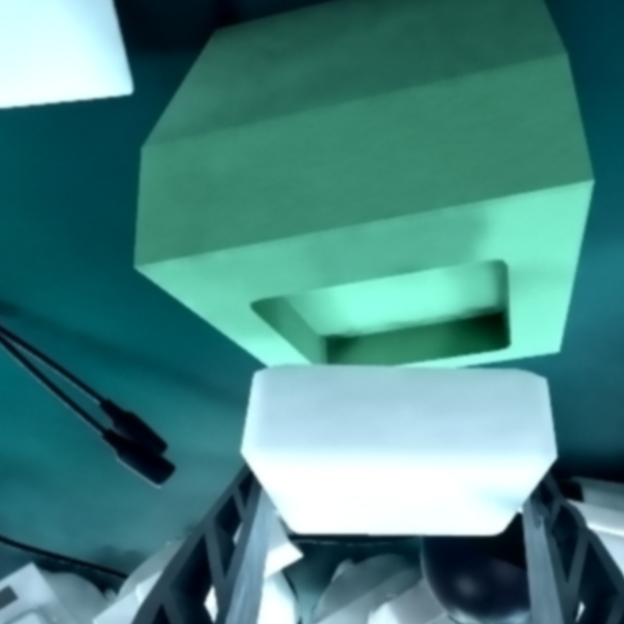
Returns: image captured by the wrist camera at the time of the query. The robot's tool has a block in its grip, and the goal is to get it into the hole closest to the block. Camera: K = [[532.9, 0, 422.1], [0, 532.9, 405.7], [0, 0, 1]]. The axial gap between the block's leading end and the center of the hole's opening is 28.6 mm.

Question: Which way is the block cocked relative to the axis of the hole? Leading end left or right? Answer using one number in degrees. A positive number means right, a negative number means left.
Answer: 5
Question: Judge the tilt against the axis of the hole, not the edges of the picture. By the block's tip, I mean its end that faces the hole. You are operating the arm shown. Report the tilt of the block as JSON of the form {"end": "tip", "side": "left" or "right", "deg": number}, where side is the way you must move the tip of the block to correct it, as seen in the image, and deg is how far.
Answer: {"end": "tip", "side": "left", "deg": 5}
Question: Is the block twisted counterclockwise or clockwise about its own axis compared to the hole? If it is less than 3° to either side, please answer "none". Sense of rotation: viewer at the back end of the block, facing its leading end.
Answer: Clockwise
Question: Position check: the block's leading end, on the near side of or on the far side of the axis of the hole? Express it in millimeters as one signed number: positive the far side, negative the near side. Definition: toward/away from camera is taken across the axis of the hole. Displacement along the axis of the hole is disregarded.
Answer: -12
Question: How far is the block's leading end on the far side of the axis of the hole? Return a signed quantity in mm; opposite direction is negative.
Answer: -12
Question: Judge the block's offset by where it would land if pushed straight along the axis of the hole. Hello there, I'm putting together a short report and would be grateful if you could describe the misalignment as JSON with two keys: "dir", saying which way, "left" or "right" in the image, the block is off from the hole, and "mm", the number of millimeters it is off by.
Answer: {"dir": "left", "mm": 1}
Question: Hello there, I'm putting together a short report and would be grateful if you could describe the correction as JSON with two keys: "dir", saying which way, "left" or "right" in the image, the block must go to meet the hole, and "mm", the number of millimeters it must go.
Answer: {"dir": "right", "mm": 1}
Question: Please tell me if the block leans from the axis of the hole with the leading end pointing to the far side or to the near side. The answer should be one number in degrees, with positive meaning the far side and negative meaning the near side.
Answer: 12
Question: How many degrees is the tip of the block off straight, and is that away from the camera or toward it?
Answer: 12°, away from the camera
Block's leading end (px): (400, 419)
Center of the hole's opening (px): (397, 328)
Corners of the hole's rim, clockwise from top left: (243, 302), (507, 256), (511, 348), (325, 376)
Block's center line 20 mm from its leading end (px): (399, 501)
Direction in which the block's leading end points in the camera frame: [-0.01, -0.88, 0.47]
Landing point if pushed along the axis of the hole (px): (391, 309)
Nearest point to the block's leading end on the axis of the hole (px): (406, 430)
